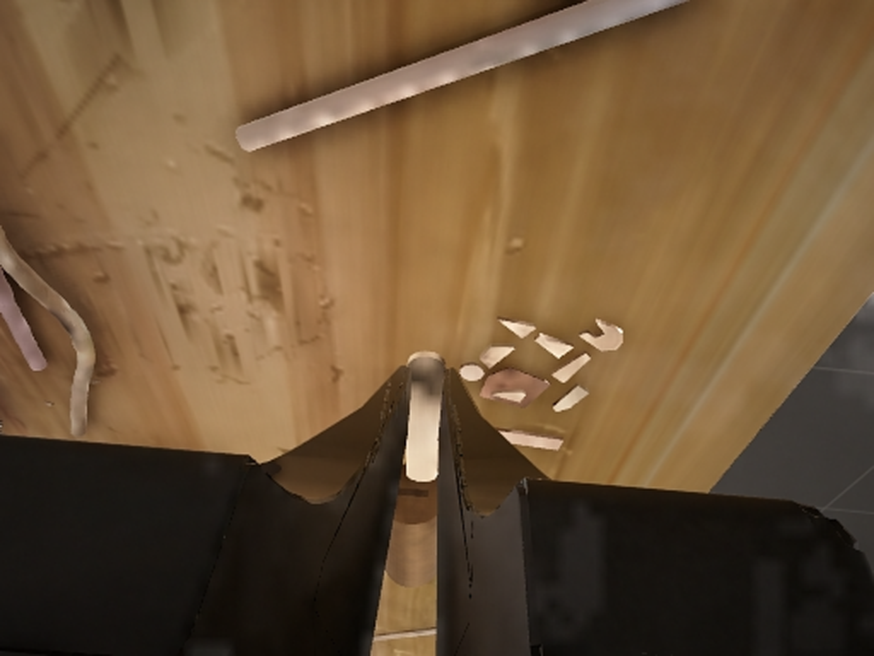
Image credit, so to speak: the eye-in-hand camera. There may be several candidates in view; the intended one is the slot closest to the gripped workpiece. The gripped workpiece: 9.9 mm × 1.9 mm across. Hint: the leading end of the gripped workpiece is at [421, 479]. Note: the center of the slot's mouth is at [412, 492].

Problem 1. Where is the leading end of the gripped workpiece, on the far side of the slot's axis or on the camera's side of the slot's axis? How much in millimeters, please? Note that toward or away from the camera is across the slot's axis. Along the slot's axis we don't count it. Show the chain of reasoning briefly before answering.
Leading end at [421, 479], slot at [412, 492]
Gap along the axis ≈ 12.8 mm
Pushed straight in, it lands at [420, 498]
Its miss has a component of 6.1 px towards the camera
Scale that way ≈ 2.72 px/mm
Offset = 6.1 / 2.72 = 2.2 mm
=> Camera's side, 2.2 mm

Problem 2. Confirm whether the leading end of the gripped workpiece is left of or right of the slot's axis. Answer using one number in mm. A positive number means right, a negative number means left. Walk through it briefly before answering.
Leading end at [421, 479], slot at [412, 492]
Gap along the axis ≈ 12.8 mm
Pushed straight in, it lands at [420, 498]
Its miss has a component of 8.1 px right
Scale that way ≈ 2.96 px/mm
Offset = 8.1 / 2.96 = 2.7 mm
=> 2.7

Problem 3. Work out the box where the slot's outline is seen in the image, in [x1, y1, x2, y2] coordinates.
[396, 487, 428, 497]

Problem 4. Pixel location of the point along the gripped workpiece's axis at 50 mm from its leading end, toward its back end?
[426, 379]

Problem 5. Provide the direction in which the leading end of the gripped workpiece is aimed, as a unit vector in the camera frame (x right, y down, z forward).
[-0.05, 0.70, 0.71]

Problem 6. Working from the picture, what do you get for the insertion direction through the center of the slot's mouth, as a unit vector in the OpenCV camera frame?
[-0.04, 0.70, 0.71]
